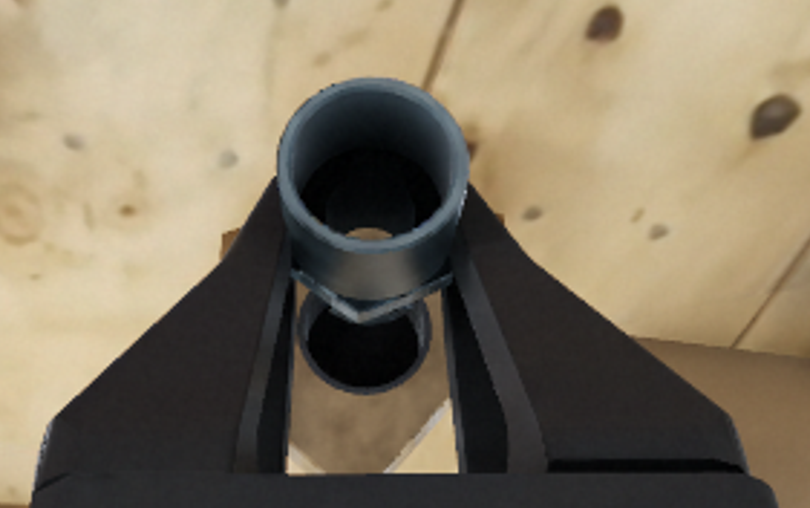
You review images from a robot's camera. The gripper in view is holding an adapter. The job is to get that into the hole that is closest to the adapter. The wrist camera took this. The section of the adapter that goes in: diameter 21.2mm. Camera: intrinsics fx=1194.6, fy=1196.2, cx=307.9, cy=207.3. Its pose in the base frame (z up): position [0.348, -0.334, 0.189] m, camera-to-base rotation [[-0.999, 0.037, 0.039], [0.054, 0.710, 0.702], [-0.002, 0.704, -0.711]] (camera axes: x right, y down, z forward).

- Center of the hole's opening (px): [364, 328]
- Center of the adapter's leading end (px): [368, 265]
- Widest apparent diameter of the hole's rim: 121 px
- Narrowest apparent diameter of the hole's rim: 116 px
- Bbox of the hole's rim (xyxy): [304, 271, 424, 387]
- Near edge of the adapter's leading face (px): [363, 325]
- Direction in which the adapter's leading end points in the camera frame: [0.03, 0.37, 0.93]
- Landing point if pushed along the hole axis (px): [364, 314]
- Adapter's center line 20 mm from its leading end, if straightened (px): [371, 223]
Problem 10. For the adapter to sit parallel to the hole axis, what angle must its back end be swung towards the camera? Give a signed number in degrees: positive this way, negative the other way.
+1
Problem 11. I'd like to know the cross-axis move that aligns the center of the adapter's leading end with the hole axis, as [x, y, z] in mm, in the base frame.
[0.2, 1.1, 2.5]
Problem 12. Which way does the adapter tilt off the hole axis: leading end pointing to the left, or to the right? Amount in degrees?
1° right
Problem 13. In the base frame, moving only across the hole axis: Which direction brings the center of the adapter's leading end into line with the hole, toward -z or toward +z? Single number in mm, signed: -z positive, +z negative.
-2.5
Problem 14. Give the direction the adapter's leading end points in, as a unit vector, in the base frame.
[0.02, 0.92, -0.40]
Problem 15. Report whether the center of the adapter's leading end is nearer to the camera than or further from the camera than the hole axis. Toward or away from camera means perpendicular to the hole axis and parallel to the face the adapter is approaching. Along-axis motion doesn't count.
Further
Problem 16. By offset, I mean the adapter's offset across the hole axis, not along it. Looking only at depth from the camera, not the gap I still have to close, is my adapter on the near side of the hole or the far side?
It's on the far side.
